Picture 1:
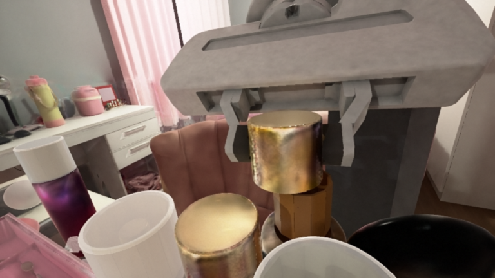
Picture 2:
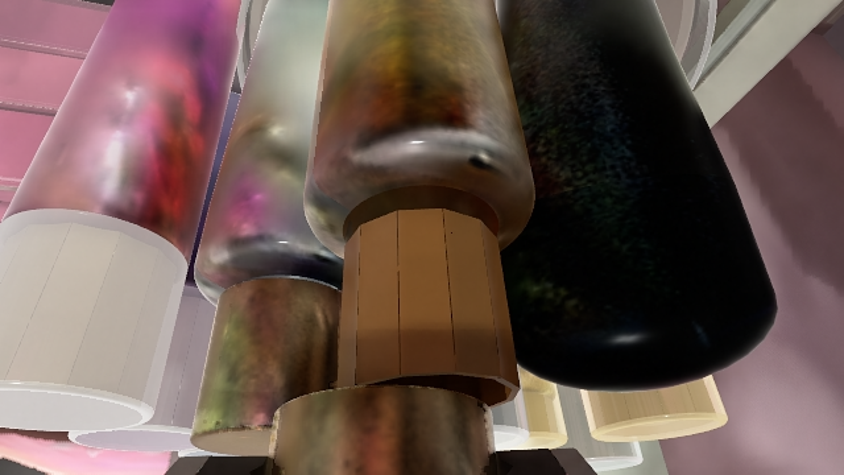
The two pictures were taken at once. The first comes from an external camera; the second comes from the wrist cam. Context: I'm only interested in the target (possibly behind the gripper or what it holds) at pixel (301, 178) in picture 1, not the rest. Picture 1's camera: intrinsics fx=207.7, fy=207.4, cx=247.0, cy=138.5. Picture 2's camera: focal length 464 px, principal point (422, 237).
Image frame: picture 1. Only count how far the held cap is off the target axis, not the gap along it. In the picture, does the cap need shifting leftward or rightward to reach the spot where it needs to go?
It needs shifting rightward.
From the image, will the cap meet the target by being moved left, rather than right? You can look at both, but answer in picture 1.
No
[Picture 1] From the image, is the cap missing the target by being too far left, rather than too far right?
Yes
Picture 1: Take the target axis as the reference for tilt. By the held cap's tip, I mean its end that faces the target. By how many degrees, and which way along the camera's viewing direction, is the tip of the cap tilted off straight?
2.9° toward the camera
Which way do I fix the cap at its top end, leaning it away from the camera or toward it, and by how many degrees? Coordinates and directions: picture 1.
Toward the camera, 2.9°
